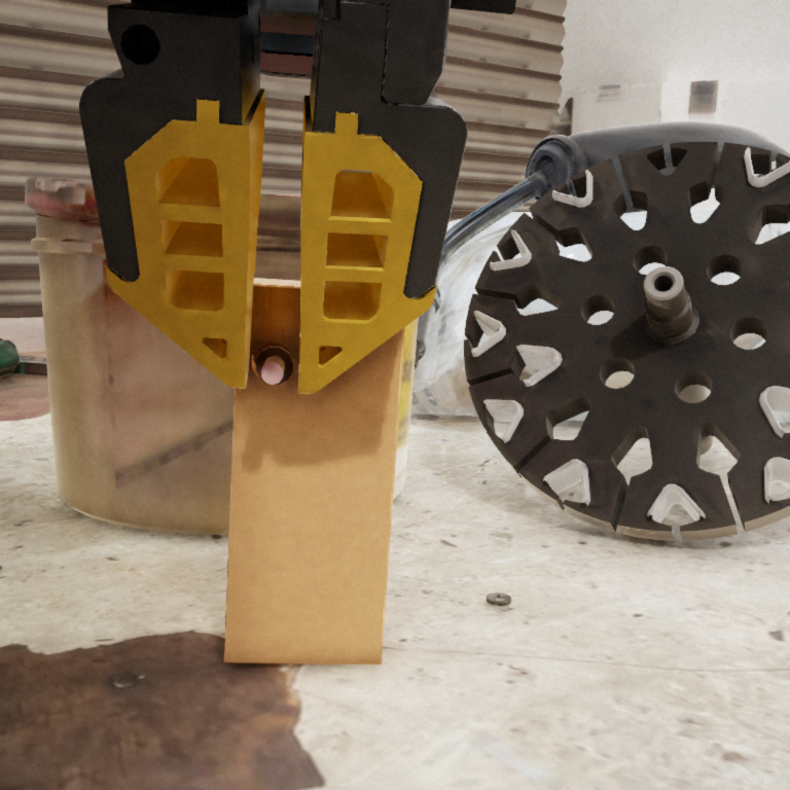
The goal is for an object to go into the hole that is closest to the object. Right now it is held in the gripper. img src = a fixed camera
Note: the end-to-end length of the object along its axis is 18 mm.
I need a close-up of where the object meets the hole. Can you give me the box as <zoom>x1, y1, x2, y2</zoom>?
<zoom>230, 310, 340, 420</zoom>
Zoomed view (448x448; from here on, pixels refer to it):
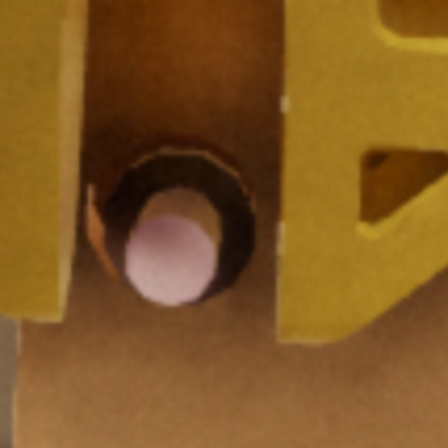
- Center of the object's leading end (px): [180, 223]
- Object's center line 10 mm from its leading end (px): [177, 243]
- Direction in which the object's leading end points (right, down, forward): [-0.11, -0.13, 0.98]
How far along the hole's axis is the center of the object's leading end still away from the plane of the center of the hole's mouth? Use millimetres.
Hard to tell when looking along the axis: about 0 to 6 mm. A side view would help.
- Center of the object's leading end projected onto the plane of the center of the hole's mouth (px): [180, 216]
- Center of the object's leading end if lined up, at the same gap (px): [170, 222]
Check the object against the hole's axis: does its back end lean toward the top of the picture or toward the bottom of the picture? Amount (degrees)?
3° up
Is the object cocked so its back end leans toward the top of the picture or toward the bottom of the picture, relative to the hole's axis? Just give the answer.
Up
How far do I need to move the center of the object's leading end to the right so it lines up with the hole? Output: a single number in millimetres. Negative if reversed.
-0.5
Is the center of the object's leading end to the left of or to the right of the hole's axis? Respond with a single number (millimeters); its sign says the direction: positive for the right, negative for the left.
+0.5
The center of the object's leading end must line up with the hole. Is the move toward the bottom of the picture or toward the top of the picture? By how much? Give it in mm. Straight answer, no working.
0.1 mm up
